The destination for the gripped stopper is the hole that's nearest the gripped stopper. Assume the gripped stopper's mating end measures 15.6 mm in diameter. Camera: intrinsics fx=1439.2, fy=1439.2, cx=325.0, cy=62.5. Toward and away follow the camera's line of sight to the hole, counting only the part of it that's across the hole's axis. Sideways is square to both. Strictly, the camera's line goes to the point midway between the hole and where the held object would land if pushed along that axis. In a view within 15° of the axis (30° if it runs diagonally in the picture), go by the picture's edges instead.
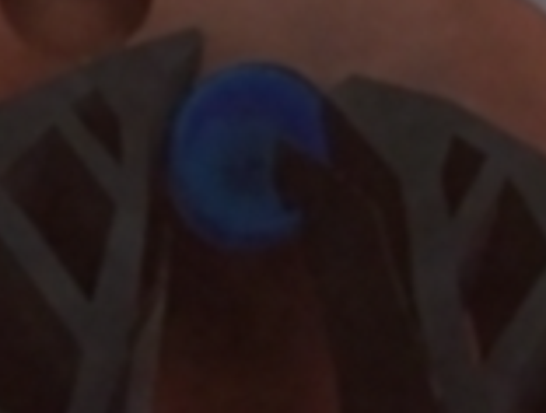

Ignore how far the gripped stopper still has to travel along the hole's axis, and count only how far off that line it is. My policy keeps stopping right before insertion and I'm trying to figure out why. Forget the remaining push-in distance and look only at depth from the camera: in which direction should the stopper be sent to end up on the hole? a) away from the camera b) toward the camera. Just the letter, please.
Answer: a
